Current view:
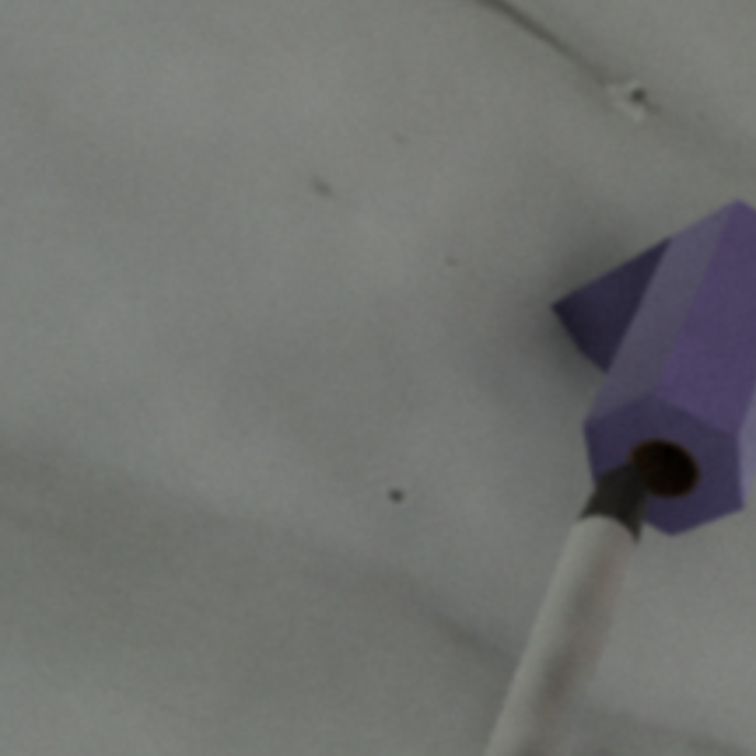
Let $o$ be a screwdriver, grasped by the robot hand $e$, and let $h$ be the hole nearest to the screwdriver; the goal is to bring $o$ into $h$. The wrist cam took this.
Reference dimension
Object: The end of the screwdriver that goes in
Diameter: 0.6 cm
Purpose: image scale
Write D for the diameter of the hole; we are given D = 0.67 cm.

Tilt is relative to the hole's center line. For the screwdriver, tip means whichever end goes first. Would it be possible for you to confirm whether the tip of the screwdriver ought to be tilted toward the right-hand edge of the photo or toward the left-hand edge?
It ought to be tilted toward the right-hand edge.
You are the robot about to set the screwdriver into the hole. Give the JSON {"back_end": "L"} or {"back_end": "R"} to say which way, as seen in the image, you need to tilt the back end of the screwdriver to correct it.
{"back_end": "L"}
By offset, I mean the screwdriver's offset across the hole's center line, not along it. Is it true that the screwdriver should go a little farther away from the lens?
Yes
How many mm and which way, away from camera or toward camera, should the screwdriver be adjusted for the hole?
2.8 mm away from the camera.
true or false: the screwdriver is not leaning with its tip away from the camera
false
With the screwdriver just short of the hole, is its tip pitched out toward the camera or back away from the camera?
Back away from the camera
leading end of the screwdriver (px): (630, 466)
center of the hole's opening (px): (663, 469)
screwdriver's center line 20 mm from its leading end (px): (582, 601)
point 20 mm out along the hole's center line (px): (606, 611)
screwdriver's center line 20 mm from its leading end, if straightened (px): (567, 614)
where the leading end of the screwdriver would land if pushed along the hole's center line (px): (642, 436)
